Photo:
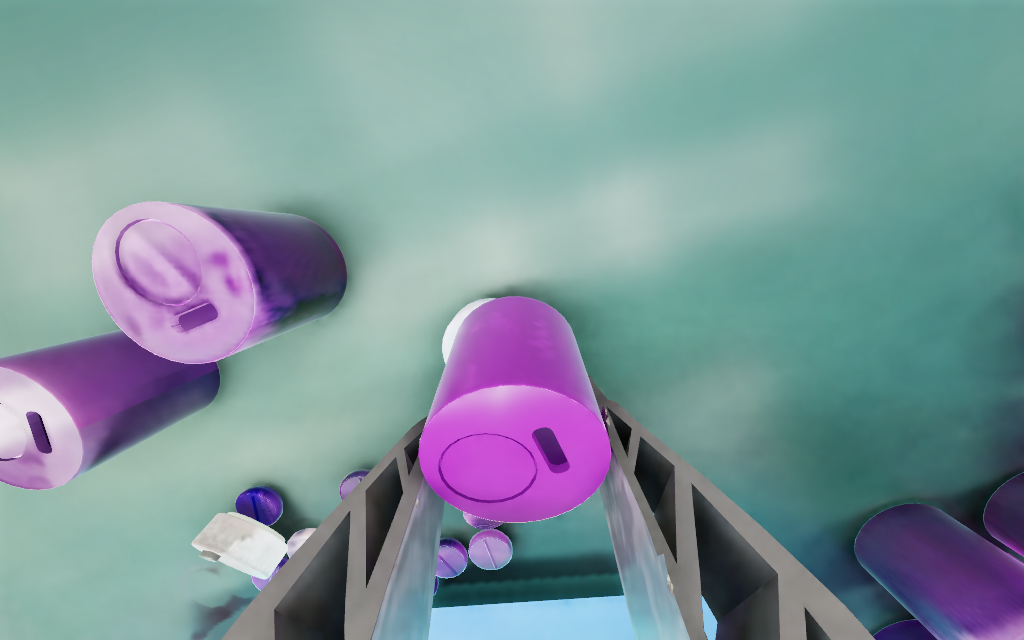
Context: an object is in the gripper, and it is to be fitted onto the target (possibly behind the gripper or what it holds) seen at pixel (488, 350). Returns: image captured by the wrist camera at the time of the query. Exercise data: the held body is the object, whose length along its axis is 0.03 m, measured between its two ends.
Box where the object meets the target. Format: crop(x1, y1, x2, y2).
crop(390, 240, 660, 510)
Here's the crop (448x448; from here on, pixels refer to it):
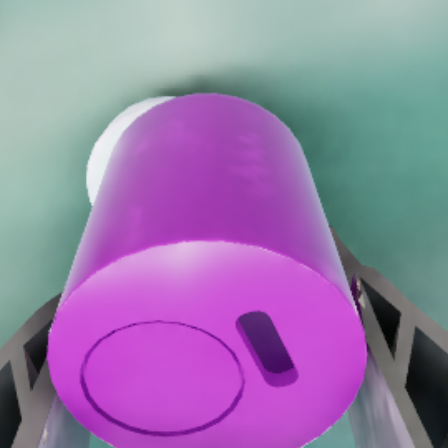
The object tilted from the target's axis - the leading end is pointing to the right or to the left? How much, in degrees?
3 deg left
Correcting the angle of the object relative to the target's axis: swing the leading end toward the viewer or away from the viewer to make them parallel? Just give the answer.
Away
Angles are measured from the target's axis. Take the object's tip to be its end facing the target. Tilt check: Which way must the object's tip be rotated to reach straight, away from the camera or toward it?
The tip must be rotated 11° away from the camera.
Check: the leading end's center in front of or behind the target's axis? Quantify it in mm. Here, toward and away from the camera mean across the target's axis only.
2.5 mm in front
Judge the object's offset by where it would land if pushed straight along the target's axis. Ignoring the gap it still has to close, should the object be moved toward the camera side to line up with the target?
No
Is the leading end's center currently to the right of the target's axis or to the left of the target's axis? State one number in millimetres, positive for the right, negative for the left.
6.0
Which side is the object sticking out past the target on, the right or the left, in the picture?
right
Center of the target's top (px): (164, 183)
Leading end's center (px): (207, 186)
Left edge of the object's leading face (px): (106, 171)
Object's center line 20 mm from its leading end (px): (206, 288)
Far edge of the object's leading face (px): (190, 265)
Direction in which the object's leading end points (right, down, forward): [0.01, -0.43, 0.90]
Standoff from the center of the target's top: 4.6 mm
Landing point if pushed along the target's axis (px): (207, 175)
